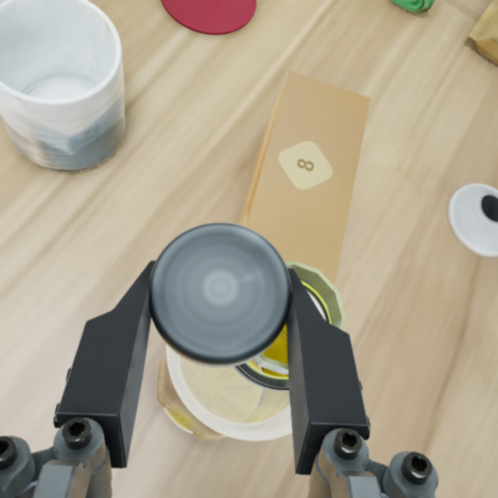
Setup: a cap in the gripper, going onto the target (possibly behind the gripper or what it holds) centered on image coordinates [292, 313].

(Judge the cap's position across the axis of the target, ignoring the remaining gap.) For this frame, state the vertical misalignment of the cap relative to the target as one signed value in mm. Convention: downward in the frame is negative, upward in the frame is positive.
+2 mm

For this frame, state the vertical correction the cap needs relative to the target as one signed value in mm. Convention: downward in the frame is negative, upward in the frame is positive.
-2 mm

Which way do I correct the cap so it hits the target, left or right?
right

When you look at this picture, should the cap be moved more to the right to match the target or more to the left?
right

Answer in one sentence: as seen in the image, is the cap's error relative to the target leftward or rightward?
Its error is leftward.

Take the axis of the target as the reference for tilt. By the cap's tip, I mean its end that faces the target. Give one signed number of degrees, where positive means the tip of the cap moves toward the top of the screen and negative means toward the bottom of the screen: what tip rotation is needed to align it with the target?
-3

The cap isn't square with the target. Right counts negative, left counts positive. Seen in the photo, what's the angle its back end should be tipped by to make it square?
-8°

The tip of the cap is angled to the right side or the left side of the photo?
It is angled to the right side.

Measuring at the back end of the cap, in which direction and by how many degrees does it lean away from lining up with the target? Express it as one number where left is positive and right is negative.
+8°
